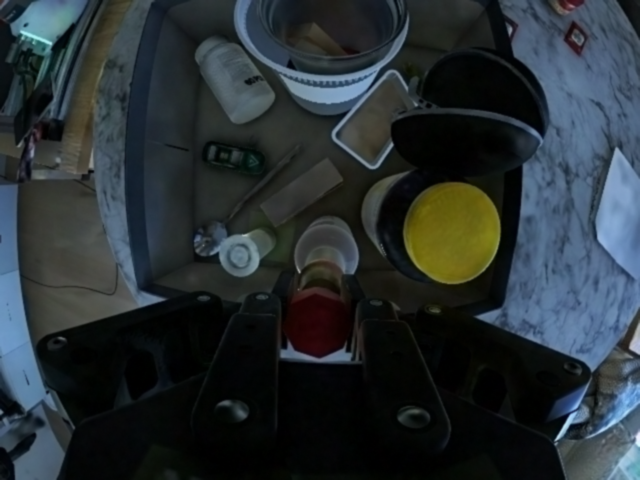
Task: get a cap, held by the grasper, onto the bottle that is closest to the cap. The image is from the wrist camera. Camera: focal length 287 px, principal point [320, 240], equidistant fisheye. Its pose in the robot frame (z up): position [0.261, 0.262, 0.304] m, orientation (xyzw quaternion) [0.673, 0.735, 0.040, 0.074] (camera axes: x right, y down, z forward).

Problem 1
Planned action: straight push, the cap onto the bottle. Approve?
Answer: No. Tilt the cap's back end 3° left and 9° away from the camera, pivoting on its leading end. Then guide it straight on.
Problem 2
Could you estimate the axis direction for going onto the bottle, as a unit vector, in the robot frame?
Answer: [0.00, 0.00, -1.00]
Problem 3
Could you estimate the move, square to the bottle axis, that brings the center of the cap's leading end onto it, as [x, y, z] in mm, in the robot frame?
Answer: [-0.5, 0.1, 0.0]
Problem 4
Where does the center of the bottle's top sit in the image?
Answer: [320, 296]
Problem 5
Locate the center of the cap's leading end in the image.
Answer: [317, 316]
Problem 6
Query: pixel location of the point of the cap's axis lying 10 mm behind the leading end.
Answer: [317, 323]
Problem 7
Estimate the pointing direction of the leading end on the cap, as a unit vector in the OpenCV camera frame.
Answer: [-0.02, -0.01, 1.00]
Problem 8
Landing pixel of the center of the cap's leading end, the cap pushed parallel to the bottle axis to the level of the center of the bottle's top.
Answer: [320, 297]
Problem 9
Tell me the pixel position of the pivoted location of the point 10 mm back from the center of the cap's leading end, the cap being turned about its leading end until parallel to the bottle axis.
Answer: [315, 327]
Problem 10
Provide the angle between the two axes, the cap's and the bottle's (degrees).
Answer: 10
